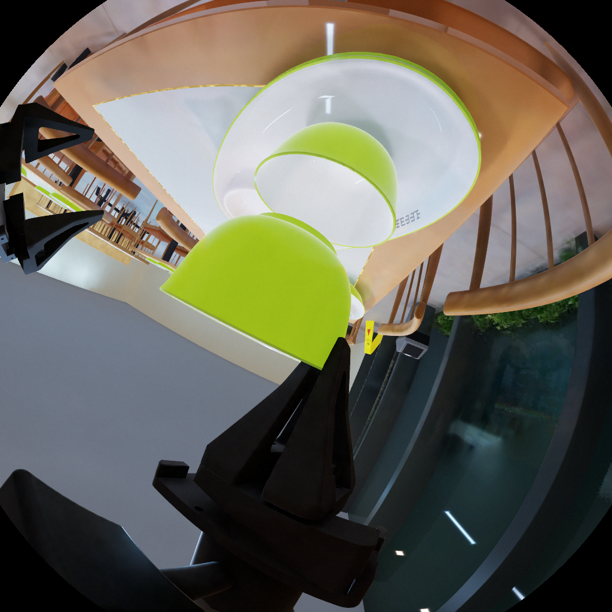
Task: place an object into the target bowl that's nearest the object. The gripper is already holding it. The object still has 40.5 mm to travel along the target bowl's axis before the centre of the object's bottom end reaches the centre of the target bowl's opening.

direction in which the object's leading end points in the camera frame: [0.41, -0.88, 0.22]
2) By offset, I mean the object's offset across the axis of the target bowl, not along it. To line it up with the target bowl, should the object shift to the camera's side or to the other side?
the other side
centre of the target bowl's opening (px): [321, 208]
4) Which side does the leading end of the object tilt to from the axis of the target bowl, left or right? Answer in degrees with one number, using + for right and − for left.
2.5
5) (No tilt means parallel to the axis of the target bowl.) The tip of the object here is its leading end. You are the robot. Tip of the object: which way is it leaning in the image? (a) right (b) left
a
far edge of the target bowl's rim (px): [307, 233]
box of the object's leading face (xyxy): [252, 212, 337, 268]
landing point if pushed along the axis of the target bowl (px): [317, 195]
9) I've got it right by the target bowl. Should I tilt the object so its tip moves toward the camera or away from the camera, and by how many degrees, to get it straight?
Tip toward the camera, 3.8°
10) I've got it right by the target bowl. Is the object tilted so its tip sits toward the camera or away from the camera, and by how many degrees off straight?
Tip away from the camera, 3.8°
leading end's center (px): [293, 242]
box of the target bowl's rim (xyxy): [256, 155, 392, 246]
